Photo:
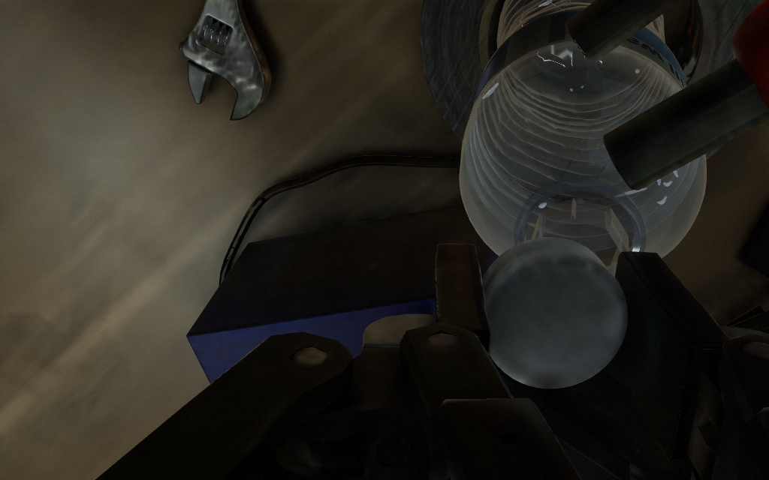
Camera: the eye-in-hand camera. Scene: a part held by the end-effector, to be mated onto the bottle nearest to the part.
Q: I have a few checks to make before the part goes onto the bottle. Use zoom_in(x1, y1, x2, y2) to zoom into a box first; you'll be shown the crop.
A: zoom_in(320, 100, 700, 480)
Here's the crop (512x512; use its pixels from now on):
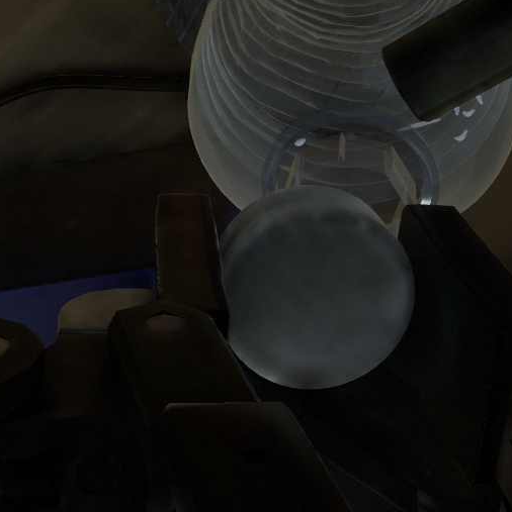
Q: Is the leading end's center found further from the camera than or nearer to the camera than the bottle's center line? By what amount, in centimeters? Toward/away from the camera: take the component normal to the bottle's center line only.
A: 0.6 cm nearer
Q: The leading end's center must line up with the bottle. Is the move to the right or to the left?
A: right
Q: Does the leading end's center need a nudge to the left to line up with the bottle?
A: no
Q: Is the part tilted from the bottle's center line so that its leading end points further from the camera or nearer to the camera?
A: further
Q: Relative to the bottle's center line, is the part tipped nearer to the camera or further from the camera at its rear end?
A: nearer
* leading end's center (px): (302, 273)
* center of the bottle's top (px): (346, 212)
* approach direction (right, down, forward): [0.21, -0.50, 0.84]
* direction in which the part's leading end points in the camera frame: [-0.01, -0.35, 0.94]
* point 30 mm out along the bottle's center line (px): (342, 321)
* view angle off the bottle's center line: 31 deg
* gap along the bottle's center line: 2.8 cm
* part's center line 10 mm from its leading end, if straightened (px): (298, 314)
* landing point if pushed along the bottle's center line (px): (311, 177)
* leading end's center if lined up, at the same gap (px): (342, 312)
